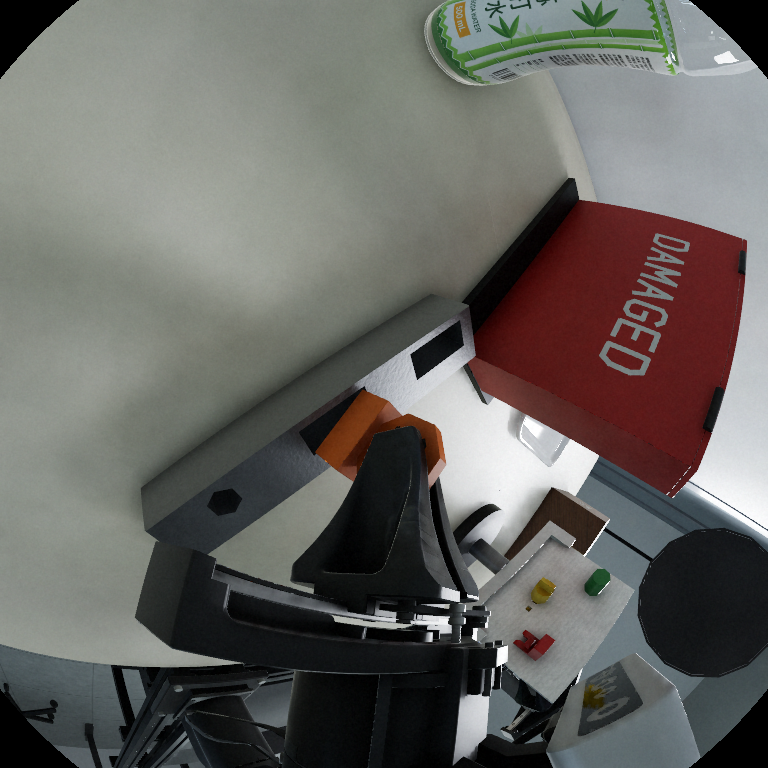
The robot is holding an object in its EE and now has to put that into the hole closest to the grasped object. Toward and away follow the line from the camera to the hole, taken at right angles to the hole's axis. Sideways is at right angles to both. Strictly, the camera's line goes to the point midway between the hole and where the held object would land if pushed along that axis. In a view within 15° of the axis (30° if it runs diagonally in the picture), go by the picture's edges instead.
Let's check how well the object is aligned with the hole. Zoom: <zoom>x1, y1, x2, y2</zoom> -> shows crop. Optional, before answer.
<zoom>230, 340, 430, 540</zoom>
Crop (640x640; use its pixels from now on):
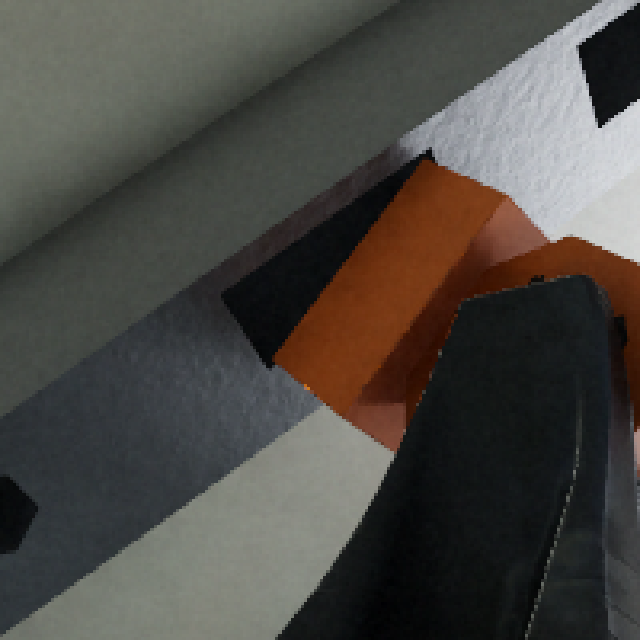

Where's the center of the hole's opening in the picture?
(348, 260)

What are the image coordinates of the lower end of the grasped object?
(381, 286)

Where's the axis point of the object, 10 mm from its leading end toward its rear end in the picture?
(416, 307)

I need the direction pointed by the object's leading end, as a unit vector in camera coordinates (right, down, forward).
[-0.62, -0.23, 0.75]

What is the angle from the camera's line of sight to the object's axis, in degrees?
40

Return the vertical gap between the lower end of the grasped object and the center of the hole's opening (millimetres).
4.6

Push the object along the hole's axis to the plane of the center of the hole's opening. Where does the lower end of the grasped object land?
(366, 272)

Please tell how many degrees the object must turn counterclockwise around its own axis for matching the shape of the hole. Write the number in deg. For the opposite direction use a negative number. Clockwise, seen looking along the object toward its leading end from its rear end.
-16

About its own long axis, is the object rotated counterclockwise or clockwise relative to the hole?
Counterclockwise

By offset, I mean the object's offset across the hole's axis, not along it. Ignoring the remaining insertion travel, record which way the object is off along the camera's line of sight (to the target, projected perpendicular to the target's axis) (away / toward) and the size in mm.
Away, 4.9 mm

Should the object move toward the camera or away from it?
toward

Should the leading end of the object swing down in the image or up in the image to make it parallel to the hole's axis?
Up

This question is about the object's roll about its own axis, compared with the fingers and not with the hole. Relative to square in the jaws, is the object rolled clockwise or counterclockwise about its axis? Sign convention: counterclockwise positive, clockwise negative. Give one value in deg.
+1

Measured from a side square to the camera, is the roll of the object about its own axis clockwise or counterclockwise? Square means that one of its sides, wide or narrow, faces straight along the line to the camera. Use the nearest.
Clockwise
